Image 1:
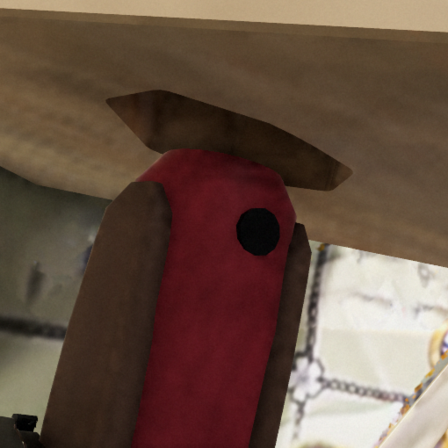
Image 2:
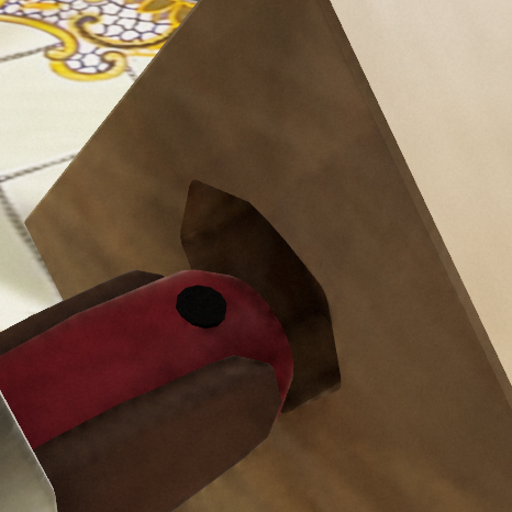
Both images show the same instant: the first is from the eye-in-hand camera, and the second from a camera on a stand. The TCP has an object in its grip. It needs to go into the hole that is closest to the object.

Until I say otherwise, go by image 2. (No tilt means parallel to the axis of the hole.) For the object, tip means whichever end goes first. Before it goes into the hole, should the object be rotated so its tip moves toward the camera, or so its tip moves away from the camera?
It should be rotated so its tip moves toward the camera.

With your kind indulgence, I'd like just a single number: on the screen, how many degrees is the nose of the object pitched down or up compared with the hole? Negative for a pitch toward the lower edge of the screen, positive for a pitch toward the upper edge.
+2°

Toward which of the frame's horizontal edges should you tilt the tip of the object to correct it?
Toward the bottom edge

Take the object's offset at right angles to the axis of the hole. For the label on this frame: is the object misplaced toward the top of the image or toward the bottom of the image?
Bottom

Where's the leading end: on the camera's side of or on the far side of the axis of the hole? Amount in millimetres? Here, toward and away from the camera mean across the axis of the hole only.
Far side, 2 mm

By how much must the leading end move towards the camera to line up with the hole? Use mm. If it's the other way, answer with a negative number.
+2

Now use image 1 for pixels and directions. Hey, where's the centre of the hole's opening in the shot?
[226, 147]

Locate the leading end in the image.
[224, 163]

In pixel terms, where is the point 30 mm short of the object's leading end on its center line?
[175, 378]

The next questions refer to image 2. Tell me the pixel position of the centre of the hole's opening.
[253, 300]

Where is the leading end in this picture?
[254, 332]

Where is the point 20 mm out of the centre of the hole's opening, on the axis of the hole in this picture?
[126, 365]

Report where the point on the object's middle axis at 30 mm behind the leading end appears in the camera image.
[65, 441]

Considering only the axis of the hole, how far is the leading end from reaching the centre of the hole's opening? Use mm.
1 mm

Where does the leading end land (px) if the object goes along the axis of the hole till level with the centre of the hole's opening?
[261, 328]

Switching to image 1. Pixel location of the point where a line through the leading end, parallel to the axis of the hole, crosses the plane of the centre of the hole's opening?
[226, 155]
